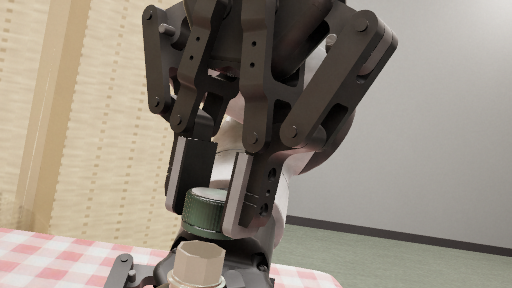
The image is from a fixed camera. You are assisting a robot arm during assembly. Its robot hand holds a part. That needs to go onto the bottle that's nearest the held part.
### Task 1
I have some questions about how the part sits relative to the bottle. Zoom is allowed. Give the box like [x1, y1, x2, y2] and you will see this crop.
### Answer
[130, 158, 260, 288]
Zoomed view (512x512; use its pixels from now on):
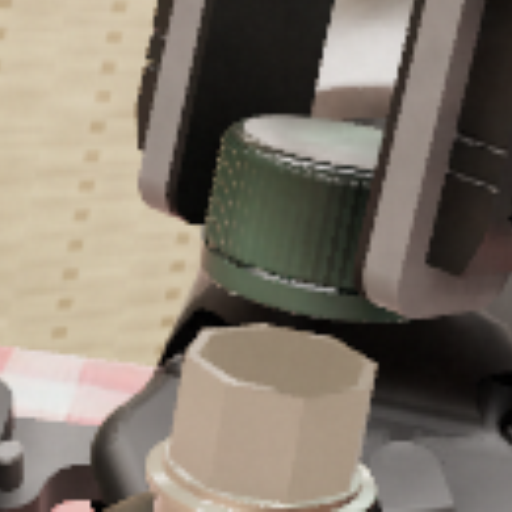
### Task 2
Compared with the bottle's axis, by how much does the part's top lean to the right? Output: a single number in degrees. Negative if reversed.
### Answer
1.1
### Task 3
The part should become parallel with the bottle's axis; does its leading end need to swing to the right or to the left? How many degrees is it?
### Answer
1.1° right
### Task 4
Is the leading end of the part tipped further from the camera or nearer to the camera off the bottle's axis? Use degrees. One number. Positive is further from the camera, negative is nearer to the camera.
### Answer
-1.3
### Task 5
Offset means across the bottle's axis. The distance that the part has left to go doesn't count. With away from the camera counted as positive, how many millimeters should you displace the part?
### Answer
3.3 mm
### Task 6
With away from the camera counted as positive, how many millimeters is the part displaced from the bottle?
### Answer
-3.3 mm
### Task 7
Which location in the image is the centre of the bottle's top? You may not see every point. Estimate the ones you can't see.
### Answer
[282, 358]
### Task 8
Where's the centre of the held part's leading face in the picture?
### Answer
[319, 281]
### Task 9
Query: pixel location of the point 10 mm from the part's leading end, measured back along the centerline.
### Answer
[335, 202]
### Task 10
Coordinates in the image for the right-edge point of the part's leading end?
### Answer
[439, 302]
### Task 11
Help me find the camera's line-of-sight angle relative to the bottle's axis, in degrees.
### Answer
69.9
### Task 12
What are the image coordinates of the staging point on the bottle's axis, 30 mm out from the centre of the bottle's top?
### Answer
[322, 125]
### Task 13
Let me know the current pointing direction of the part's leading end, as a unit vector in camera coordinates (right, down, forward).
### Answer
[-0.19, 0.98, 0.07]
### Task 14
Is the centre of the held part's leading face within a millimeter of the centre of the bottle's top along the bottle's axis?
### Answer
No
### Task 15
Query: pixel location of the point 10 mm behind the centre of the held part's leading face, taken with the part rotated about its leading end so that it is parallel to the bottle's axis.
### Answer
[333, 202]
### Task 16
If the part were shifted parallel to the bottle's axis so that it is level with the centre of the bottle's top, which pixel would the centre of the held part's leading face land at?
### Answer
[304, 372]
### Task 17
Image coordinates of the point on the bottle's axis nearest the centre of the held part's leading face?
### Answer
[297, 269]
